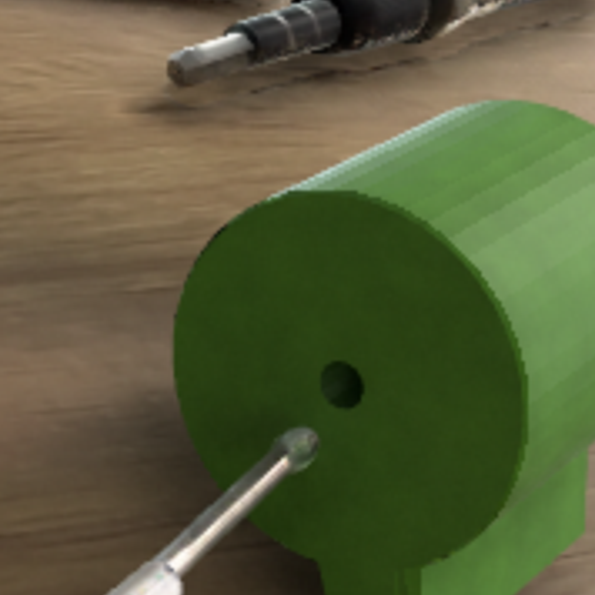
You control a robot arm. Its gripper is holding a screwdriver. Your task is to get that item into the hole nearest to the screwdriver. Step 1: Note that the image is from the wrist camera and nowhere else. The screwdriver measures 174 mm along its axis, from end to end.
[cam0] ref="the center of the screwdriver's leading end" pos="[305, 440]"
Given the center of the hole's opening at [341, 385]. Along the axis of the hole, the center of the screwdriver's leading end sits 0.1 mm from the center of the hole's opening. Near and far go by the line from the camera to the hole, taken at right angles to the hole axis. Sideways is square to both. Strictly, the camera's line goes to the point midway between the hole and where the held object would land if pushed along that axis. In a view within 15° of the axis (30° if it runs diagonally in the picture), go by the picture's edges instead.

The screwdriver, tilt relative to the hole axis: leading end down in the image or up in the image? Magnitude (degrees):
up, 5°
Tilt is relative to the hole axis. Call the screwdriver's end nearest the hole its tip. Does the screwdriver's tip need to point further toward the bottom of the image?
Yes
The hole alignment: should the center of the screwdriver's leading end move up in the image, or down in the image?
up
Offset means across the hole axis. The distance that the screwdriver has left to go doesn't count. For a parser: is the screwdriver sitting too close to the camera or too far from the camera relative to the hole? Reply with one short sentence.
It is too far from the camera.
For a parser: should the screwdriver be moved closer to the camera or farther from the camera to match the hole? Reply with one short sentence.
It should be moved closer to the camera.
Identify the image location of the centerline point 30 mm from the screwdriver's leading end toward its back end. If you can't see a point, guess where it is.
[171, 560]
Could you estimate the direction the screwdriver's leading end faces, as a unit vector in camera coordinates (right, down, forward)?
[0.46, -0.28, 0.84]
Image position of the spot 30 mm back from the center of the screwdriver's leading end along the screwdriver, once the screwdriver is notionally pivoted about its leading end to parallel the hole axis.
[155, 539]
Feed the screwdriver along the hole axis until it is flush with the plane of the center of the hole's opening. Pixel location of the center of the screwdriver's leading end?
[306, 440]
